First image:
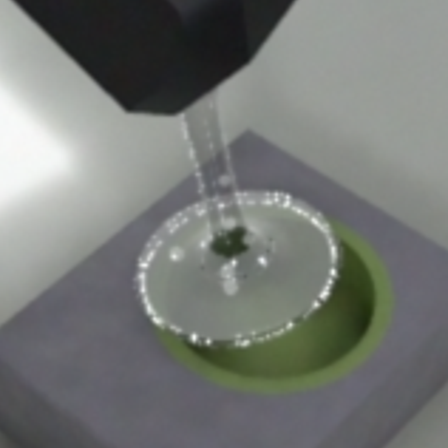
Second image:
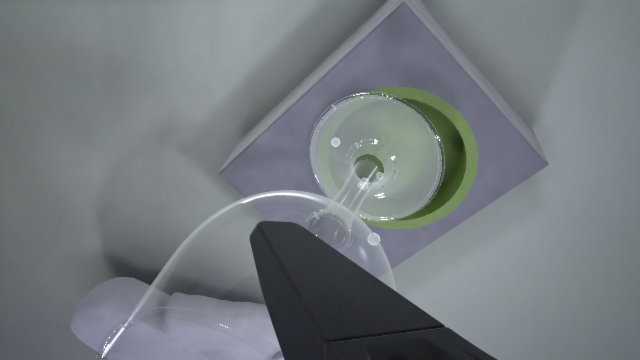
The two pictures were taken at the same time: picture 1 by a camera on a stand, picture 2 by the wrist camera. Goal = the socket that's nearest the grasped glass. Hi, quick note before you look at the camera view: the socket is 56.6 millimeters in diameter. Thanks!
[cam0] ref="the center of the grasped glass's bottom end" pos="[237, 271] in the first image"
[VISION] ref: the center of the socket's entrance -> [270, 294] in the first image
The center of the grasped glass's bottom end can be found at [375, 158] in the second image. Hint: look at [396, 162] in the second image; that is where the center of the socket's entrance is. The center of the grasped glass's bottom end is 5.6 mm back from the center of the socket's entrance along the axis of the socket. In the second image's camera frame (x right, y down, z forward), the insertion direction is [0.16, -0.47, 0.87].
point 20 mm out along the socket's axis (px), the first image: [272, 244]
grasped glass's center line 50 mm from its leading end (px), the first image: [204, 124]
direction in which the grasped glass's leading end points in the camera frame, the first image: [0.14, 0.63, 0.76]
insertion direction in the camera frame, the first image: [-0.02, 0.58, 0.81]
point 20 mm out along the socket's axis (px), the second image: [394, 185]
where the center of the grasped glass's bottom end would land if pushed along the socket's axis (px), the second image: [375, 152]
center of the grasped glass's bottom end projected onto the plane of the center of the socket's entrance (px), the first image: [238, 285]
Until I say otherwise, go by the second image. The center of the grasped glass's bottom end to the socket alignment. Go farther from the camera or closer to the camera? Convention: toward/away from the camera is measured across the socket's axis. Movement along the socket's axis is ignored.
farther
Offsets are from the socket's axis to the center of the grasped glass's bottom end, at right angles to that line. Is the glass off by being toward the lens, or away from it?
Toward the lens, 3.4 mm.
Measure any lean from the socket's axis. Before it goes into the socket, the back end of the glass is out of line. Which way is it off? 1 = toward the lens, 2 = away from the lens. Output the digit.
1
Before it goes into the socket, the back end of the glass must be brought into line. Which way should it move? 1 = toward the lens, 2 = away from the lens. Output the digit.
2
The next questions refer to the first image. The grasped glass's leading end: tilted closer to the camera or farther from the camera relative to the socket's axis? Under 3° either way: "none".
closer
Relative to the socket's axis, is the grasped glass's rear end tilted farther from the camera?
yes
